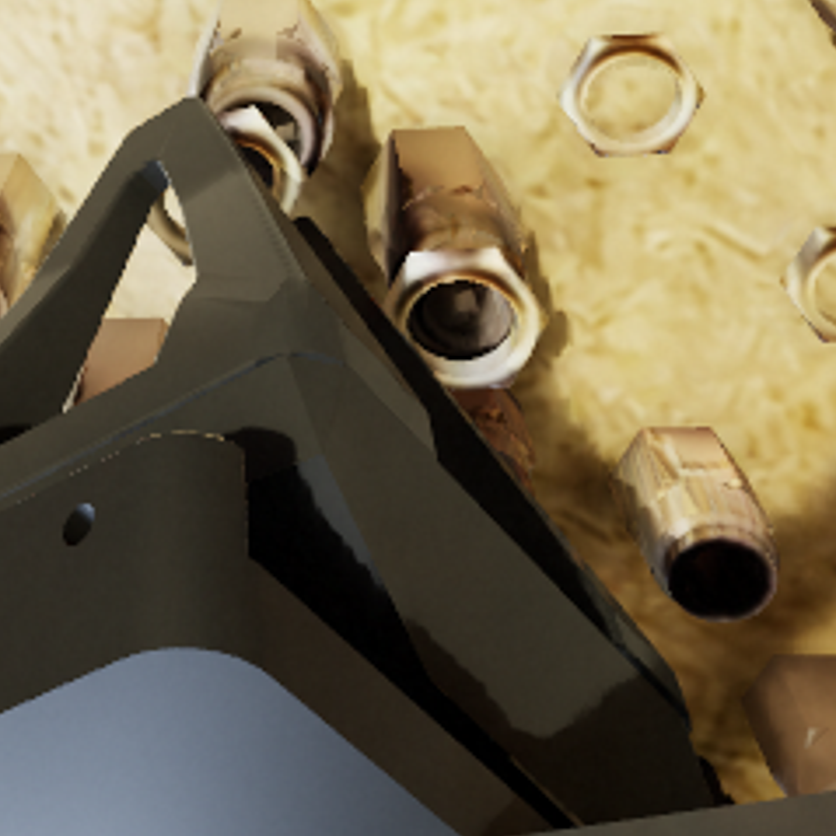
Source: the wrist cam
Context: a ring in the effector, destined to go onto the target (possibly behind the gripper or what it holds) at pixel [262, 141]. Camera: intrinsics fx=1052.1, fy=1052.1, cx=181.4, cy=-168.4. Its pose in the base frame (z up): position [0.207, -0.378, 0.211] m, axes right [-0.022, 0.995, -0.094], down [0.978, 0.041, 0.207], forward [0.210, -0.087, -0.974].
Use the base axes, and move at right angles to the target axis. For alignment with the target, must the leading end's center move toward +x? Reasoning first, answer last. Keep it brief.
Move to the right ≈ 6.8 mm, along [0.04, 1.00, 0.00]
Move away from the viewer ≈ -3.2 mm, along [1.00, -0.04, 0.00]
x: 6.8 × 0.04 + -3.2 × 1.0 = -2.9 mm
So: No
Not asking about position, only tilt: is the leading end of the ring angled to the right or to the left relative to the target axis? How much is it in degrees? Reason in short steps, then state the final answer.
Leading end at (218, 182)
10 mm back along its center line: (232, 218)
If it were straight, that would be at (214, 216)
The difference has a component of 18.1 px to the right
At about 6.41 px/mm, that's 18.1 / 6.41 = 2.8 mm
Its back end leans asin(2.8 / 10) = 16° that way, so its leading end points to the left
So: 16° left
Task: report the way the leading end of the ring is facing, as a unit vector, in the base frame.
[-0.05, -0.28, -0.96]
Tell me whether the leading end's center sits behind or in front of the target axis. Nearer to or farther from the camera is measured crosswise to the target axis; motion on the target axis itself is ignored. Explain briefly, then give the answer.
Leading end at (218, 182), target at (262, 141)
Gap along the axis ≈ 9.2 mm
Pushed straight on, it lands at (221, 154)
Its miss has a component of 17.1 px away from the viewer
Scale that way ≈ 5.27 px/mm
Offset = 17.1 / 5.27 = 3.2 mm
So: Behind
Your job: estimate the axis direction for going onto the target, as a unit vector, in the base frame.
[0.00, 0.00, -1.00]
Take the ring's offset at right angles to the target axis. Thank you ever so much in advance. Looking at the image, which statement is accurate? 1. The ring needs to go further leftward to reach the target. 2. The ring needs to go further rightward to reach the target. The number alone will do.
2
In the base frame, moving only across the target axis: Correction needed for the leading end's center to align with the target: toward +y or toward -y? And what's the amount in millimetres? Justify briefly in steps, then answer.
Move to the right ≈ 6.8 mm, along [0.04, 1.00, 0.00]
Move away from the viewer ≈ -3.2 mm, along [1.00, -0.04, 0.00]
y: 6.8 × 1.0 + -3.2 × -0.04 = 6.9 mm
So: 6.9 mm +y
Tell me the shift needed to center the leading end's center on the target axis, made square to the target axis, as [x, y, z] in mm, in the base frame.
[-3.0, 7.0, 0.0]
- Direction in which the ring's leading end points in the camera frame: [-0.19, -0.25, 0.95]
